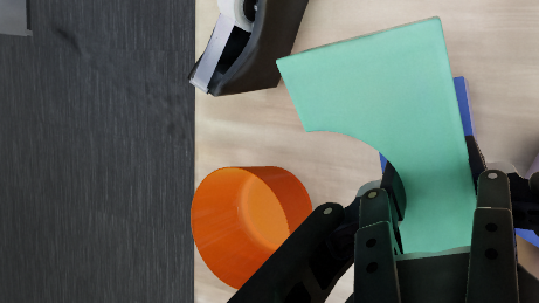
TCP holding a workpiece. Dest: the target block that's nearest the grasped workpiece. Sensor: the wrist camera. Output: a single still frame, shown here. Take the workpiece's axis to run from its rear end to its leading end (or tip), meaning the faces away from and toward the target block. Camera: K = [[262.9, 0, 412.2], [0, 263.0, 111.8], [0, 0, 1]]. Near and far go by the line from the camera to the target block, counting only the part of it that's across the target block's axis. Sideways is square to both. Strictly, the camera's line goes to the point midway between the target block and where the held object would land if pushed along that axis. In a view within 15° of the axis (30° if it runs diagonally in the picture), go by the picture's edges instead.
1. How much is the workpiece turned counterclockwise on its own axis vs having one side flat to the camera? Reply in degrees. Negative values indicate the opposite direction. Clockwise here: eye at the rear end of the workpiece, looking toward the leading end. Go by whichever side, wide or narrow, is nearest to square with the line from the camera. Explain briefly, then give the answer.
Across its leading end, its midline runs from [352, 160] to [464, 140]
Square to the camera, that would run from [349, 140] to [464, 161]
So it's rolled about 24° counterclockwise
Final answer: 24
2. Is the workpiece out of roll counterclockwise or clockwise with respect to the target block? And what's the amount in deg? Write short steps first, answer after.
Across its leading end, its midline runs from [352, 160] to [464, 140]
Matched to the target block, that would run from [352, 159] to [465, 141]
So it's rolled about 1° counterclockwise
Final answer: 1° counterclockwise
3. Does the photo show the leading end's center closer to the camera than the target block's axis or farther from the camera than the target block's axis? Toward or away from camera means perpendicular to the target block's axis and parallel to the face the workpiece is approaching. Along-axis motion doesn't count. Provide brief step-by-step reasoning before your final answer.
Leading end at [406, 150], target block at [421, 133]
Gap along the axis ≈ 33.3 mm
Pushed straight on, it lands at [420, 141]
Its miss has a component of 5.8 px farther from the camera
Scale that way ≈ 1.25 px/mm
Offset = 5.8 / 1.25 = 4.6 mm
Final answer: Farther
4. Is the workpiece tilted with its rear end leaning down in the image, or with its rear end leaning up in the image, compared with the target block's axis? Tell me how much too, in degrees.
21° down
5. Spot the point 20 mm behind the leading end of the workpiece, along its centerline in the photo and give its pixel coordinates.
[403, 168]
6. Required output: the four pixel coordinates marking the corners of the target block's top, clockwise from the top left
[368, 92], [464, 74], [480, 178], [383, 185]
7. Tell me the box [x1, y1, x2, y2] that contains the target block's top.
[368, 74, 480, 185]
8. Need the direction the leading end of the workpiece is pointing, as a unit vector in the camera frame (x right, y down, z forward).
[0.07, -0.36, 0.93]
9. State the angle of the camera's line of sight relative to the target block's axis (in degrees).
17
